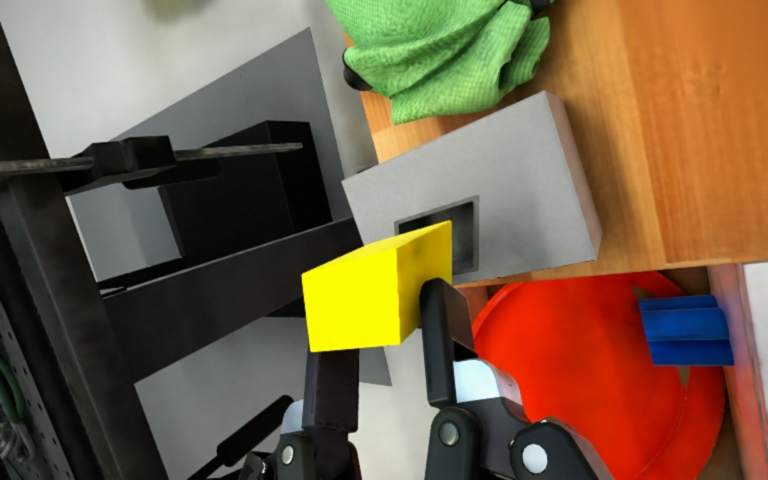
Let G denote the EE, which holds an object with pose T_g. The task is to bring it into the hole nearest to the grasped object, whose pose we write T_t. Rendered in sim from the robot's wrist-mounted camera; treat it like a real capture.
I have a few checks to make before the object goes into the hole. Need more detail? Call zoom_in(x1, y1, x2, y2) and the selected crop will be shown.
zoom_in(310, 110, 540, 340)
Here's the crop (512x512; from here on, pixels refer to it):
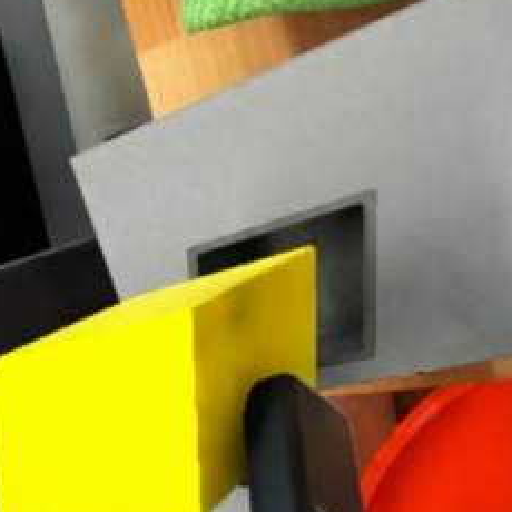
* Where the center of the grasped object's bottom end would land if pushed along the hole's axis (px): [292, 303]
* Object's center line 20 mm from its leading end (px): [160, 389]
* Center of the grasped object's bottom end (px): [219, 351]
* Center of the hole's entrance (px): [276, 300]
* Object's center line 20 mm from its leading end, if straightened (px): [160, 389]
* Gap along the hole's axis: 33 mm
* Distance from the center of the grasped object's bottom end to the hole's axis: 4 mm
